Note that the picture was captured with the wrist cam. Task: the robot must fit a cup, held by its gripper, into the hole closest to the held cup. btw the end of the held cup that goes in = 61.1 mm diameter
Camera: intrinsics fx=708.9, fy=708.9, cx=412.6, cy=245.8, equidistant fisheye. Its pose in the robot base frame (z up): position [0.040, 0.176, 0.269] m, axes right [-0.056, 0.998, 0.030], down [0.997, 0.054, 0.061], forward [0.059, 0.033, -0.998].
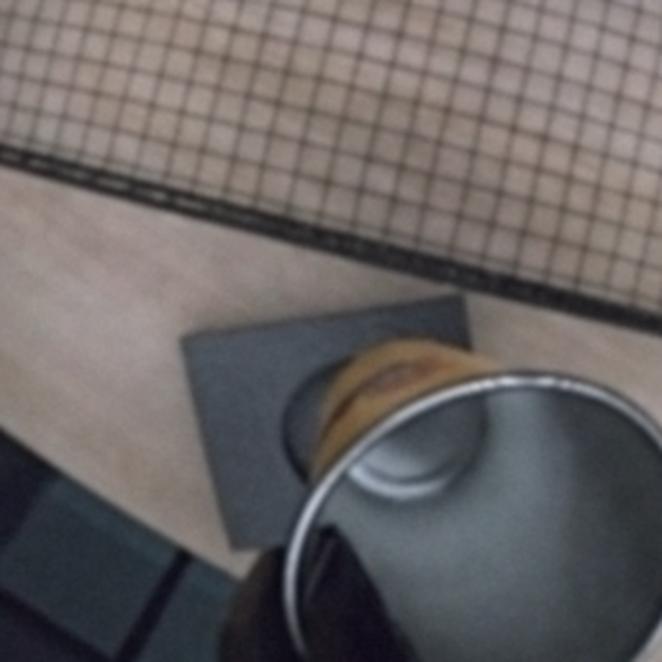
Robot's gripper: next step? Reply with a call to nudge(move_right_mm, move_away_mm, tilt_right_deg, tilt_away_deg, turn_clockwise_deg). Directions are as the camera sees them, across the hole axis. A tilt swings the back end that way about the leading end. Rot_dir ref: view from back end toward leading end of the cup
nudge(-16.2, 13.3, -8, 1, 0)
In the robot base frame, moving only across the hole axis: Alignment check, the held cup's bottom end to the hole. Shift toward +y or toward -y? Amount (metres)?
-y, 0.0160 m
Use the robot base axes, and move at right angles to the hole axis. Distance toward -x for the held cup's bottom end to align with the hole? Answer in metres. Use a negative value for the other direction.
-0.0136
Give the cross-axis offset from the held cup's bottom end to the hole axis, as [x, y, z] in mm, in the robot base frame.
[13.6, -16.0, 0.0]
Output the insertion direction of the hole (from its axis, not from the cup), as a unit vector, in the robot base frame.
[0.00, 0.00, -1.00]
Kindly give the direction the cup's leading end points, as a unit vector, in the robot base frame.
[0.03, -0.14, -0.99]
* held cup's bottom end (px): (408, 424)
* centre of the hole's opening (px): (362, 436)
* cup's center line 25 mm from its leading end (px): (422, 447)
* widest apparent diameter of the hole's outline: 164 px
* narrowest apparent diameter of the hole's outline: 152 px
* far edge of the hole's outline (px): (361, 509)
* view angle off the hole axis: 19 deg
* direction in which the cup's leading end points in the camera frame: [-0.17, -0.04, 0.98]
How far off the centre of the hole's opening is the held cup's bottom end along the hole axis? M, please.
Unclear from this far: about 0.0210 to 0.0490 m. A closer look would help.
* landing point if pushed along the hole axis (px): (407, 404)
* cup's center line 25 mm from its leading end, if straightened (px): (410, 449)
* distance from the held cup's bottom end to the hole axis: 0.0210 m
